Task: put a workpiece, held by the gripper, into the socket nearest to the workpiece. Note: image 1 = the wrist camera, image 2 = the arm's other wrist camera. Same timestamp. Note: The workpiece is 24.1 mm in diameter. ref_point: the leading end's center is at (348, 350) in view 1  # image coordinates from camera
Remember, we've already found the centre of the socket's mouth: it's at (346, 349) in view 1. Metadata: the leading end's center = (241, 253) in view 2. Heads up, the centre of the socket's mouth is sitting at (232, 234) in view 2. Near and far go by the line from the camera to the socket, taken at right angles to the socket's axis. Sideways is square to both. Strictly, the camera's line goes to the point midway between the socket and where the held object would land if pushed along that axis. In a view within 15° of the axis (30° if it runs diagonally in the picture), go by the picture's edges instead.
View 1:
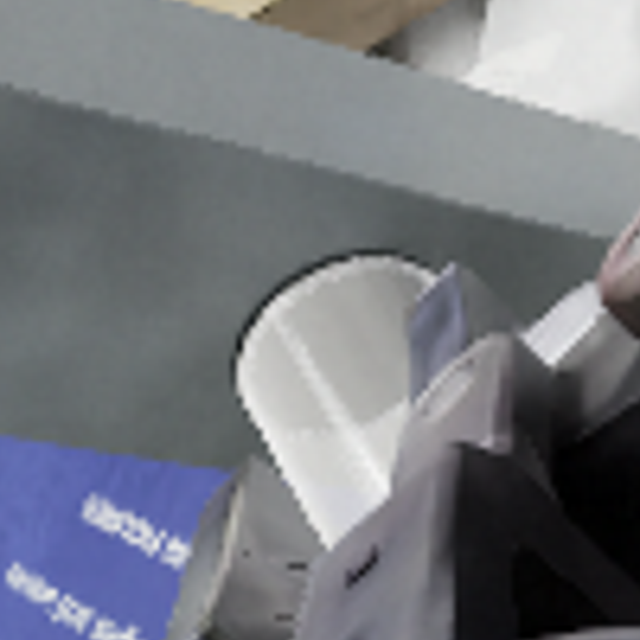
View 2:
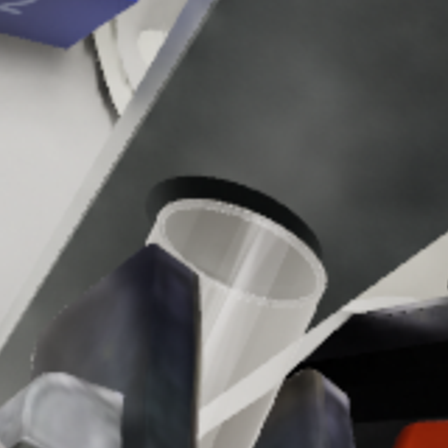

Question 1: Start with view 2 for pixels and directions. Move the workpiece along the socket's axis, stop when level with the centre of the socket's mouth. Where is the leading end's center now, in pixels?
(248, 235)

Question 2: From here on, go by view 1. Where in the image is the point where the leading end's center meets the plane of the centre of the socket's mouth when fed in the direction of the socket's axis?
(339, 334)

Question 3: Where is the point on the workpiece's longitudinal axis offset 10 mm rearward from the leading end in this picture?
(383, 412)

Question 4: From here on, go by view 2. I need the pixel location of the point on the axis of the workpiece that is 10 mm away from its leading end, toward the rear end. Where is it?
(212, 316)

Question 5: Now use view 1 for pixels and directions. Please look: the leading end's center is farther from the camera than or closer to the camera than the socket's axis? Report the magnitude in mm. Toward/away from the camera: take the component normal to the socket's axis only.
closer, 2.4 mm

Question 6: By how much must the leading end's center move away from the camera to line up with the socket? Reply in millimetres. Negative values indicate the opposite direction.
2.4

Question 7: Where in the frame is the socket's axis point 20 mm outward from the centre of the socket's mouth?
(412, 468)

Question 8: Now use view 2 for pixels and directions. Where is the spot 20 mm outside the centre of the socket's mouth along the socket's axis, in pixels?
(182, 361)

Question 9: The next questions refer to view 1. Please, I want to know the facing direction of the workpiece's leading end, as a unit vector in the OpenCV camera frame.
[-0.40, -0.55, 0.74]

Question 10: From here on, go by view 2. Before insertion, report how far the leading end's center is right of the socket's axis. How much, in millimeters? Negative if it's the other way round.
2.0

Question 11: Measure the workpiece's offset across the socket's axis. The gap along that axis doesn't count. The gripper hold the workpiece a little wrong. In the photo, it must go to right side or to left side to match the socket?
Left side
